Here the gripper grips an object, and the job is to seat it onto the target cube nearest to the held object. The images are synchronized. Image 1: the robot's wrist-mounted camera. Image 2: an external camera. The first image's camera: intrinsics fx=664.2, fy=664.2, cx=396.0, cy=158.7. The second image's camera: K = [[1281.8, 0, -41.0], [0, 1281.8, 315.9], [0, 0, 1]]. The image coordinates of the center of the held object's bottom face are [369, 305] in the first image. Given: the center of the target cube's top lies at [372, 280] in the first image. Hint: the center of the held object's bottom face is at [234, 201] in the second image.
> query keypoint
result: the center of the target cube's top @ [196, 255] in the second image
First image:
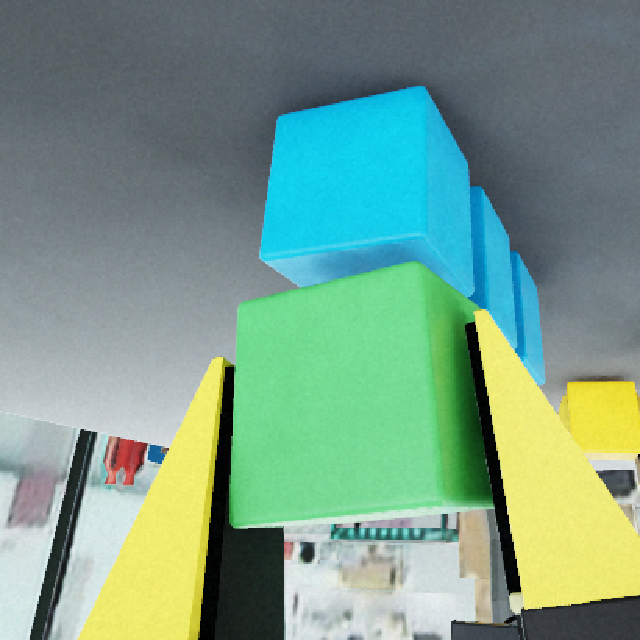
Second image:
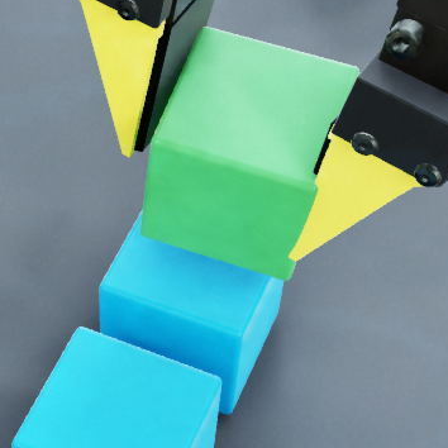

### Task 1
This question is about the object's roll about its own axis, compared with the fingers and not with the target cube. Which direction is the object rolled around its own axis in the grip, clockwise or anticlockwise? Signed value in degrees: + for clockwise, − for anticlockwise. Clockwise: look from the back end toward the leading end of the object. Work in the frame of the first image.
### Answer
-12.3

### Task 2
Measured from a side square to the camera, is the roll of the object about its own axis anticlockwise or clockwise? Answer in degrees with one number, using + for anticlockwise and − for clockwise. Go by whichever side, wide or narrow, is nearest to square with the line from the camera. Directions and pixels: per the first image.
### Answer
+25.9

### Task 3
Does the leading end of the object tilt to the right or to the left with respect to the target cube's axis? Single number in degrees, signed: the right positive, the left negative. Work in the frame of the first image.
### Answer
-5.4

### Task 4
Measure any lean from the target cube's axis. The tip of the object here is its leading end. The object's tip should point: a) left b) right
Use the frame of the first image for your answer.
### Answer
b

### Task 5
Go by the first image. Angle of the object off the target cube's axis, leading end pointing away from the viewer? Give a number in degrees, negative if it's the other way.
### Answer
-0.8

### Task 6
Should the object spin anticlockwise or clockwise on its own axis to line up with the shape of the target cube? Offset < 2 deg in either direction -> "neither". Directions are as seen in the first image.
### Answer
Clockwise

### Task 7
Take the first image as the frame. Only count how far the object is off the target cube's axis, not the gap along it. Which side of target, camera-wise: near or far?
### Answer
Near.

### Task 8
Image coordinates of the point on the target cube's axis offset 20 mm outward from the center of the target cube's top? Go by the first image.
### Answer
[368, 396]

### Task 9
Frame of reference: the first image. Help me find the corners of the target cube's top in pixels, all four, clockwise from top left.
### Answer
[254, 259], [426, 236], [476, 298], [332, 313]

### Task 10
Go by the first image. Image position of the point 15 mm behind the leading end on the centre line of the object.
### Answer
[375, 404]

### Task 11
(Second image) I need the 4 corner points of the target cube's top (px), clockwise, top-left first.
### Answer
[155, 181], [295, 225], [241, 337], [96, 287]

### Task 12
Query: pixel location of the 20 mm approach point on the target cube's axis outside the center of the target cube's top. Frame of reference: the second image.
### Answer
[202, 189]

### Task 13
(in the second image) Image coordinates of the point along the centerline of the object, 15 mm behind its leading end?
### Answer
[245, 154]

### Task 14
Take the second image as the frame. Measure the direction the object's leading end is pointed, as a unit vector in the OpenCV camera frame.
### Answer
[0.05, 0.52, 0.86]

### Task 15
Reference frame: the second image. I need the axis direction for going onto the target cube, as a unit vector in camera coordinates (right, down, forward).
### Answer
[0.10, 0.58, 0.81]

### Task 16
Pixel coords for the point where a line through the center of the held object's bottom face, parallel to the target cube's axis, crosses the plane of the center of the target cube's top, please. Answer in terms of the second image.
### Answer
[231, 227]

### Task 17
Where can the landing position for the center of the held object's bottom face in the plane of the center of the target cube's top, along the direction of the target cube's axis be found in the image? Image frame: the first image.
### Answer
[371, 258]

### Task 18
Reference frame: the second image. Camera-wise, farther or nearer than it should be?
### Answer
Farther

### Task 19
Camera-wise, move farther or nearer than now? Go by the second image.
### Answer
Nearer
